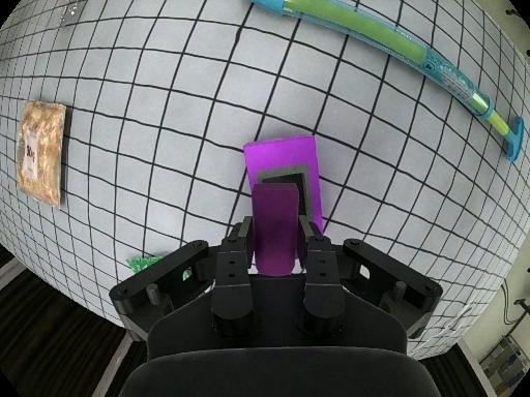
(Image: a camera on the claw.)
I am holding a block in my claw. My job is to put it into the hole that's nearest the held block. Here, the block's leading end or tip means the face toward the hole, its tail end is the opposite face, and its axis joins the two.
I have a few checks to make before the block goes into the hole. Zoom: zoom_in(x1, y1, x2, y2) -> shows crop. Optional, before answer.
zoom_in(210, 130, 370, 290)
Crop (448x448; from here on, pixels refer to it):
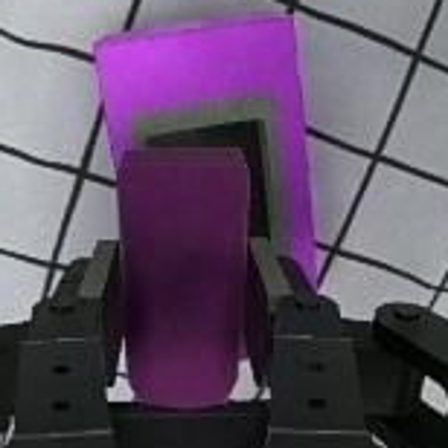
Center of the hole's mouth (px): [218, 236]
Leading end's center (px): [181, 255]
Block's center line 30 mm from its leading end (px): [182, 311]
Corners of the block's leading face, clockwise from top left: [121, 147], [241, 146], [233, 347], [128, 348]
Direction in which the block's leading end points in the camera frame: [0.03, -0.34, 0.94]
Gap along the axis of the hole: 6.9 mm
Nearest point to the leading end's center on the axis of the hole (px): [220, 246]
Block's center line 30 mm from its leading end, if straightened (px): [183, 310]
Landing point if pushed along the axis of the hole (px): [181, 245]

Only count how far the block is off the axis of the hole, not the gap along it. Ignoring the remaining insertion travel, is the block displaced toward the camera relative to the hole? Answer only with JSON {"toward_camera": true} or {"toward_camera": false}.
{"toward_camera": false}

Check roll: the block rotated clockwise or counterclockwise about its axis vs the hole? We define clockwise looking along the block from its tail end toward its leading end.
Clockwise

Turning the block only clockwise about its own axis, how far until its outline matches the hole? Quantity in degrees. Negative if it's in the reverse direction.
-8

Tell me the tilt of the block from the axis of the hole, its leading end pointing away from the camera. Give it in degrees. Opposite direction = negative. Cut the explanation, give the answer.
-1

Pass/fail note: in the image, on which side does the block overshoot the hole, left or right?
Left

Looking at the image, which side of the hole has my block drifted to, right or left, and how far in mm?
Left, 11.0 mm

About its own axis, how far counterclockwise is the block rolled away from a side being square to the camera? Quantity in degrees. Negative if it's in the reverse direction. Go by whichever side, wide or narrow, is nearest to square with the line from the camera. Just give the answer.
-1
